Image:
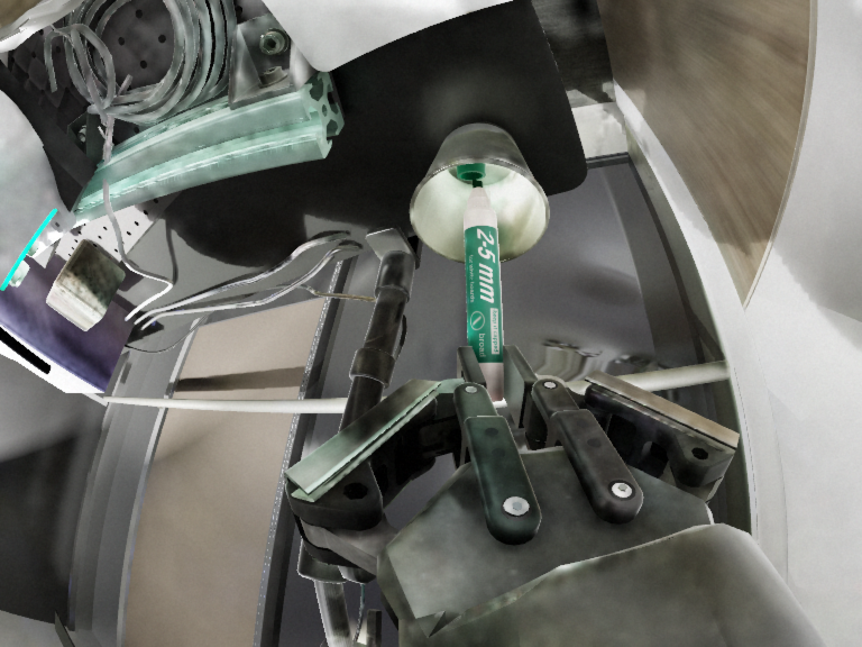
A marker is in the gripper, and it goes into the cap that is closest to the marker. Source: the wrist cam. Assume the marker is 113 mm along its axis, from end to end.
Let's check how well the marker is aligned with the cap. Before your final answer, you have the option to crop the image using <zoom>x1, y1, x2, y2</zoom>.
<zoom>410, 130, 530, 250</zoom>
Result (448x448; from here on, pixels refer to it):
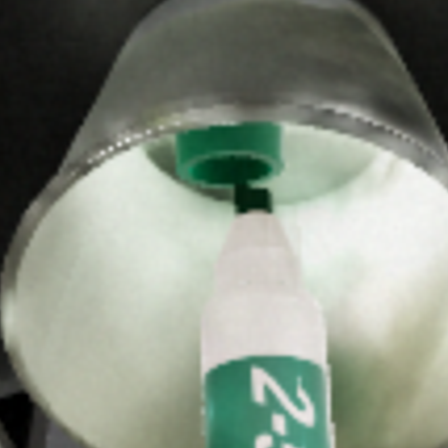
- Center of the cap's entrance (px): (230, 170)
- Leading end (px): (248, 185)
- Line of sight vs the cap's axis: 69°
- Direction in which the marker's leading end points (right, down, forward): [-0.01, -0.99, 0.16]

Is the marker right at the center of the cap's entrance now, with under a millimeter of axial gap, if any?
No
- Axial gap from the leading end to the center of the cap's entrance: 6 mm
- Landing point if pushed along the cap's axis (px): (246, 146)
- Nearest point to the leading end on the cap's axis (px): (232, 208)
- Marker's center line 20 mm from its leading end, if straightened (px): (255, 318)

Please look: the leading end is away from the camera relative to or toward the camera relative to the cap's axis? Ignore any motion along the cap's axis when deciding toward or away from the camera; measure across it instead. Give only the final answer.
Toward

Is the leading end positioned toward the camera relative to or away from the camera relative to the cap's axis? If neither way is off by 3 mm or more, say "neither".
Toward

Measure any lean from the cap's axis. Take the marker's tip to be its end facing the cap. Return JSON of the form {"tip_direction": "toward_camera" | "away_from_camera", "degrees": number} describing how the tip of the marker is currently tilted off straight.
{"tip_direction": "away_from_camera", "degrees": 10}

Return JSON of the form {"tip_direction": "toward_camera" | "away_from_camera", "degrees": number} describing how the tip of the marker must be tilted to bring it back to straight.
{"tip_direction": "toward_camera", "degrees": 10}
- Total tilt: 11°
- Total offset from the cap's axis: 10 mm
